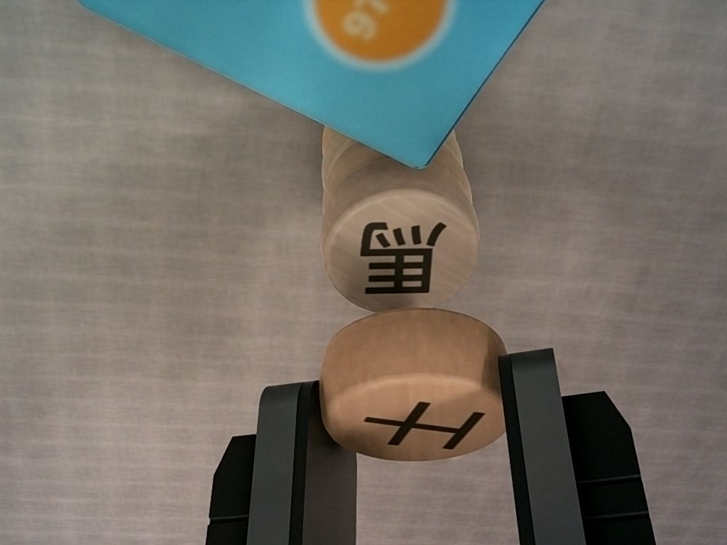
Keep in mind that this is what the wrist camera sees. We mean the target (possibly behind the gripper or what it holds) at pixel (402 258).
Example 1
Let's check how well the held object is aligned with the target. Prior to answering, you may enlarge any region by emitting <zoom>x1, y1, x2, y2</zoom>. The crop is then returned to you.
<zoom>180, 60, 540, 420</zoom>
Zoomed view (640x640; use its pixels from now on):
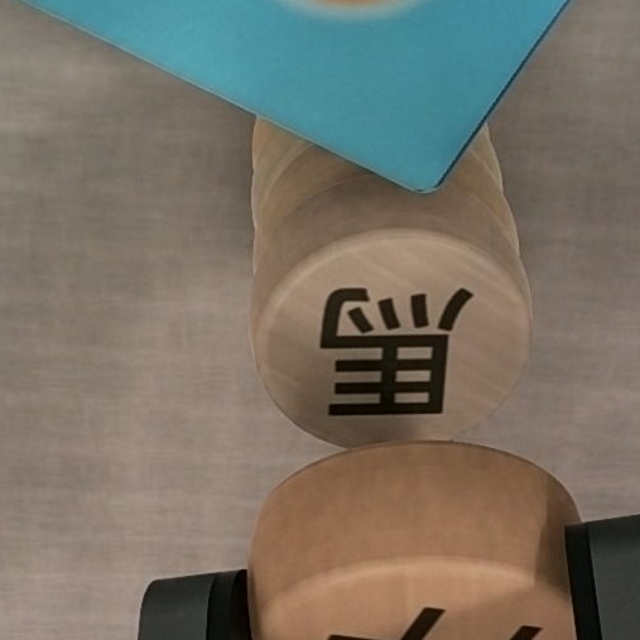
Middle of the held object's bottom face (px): [415, 522]
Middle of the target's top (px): [394, 352]
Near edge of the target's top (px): [378, 234]
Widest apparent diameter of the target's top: 279 px
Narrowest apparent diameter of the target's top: 222 px
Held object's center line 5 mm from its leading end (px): [418, 581]
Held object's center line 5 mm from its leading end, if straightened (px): [422, 570]
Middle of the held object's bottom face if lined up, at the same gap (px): [418, 523]
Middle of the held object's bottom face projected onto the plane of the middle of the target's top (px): [392, 351]
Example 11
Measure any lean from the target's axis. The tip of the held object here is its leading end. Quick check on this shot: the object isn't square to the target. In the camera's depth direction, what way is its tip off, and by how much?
Toward the camera, 16°
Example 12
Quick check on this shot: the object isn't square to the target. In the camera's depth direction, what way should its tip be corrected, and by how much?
Away from the camera, 16°
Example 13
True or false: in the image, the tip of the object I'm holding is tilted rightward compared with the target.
True
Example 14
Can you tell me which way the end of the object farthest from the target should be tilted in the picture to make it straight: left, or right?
Right
